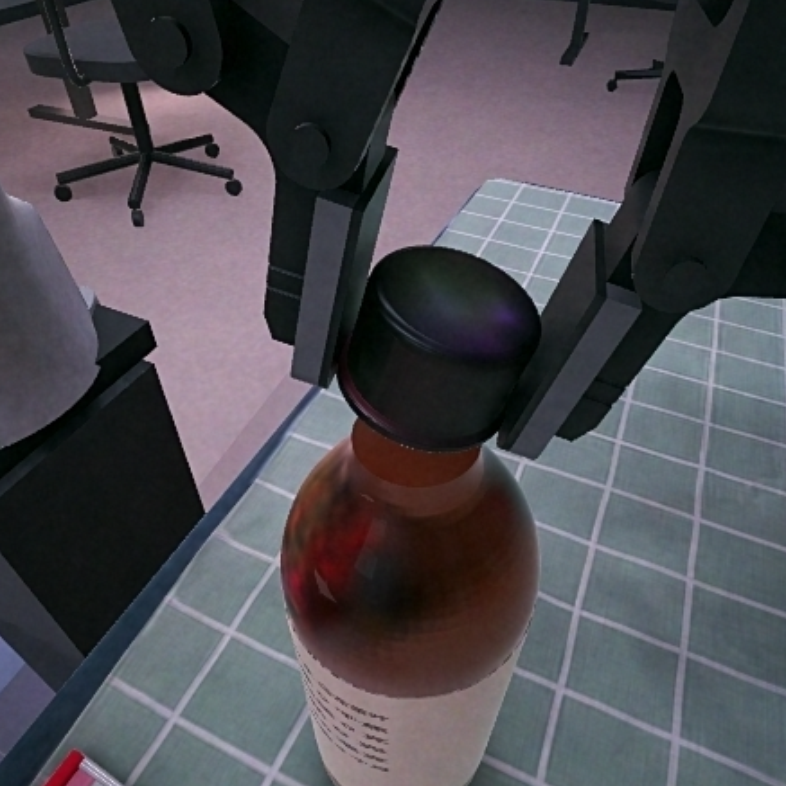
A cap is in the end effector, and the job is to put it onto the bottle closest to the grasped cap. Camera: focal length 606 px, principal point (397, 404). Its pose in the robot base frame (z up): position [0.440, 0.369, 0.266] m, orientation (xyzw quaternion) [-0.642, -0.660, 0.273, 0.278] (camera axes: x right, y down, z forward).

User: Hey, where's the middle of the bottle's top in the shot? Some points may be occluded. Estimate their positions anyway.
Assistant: (416, 435)
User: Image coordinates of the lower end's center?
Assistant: (422, 382)
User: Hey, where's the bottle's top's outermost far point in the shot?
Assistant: (419, 390)
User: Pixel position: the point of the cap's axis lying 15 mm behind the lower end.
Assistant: (448, 323)
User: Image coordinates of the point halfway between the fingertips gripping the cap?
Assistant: (430, 364)
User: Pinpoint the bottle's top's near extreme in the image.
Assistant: (413, 487)
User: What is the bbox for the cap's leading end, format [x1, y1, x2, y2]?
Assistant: [335, 321, 505, 453]
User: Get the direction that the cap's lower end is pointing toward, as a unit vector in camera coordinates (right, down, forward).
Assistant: [-0.26, 0.65, 0.72]
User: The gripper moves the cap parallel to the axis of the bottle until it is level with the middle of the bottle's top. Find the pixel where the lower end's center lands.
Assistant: (420, 427)
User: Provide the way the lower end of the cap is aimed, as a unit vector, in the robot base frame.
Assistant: [-0.06, -0.24, -0.97]
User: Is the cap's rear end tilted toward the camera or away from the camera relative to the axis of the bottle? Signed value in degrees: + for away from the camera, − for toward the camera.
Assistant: -3
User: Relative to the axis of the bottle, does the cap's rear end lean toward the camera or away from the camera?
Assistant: Toward
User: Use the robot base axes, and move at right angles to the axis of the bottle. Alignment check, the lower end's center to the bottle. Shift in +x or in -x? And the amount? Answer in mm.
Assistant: 2 mm +x
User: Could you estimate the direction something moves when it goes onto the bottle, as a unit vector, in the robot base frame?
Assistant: [0.00, 0.00, -1.00]
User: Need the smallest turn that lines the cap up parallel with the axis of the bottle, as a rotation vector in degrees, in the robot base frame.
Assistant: [14, -3, 0]
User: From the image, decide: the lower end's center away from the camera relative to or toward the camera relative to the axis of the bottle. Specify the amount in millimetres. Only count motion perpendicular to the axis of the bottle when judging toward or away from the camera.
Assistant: 2 mm away
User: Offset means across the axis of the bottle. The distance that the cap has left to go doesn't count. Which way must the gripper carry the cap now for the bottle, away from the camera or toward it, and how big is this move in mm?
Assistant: Toward the camera, 2 mm.
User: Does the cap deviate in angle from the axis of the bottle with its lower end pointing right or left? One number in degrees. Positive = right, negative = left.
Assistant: -14
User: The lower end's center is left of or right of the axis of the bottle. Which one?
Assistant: Right
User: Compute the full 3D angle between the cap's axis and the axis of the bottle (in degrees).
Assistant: 15
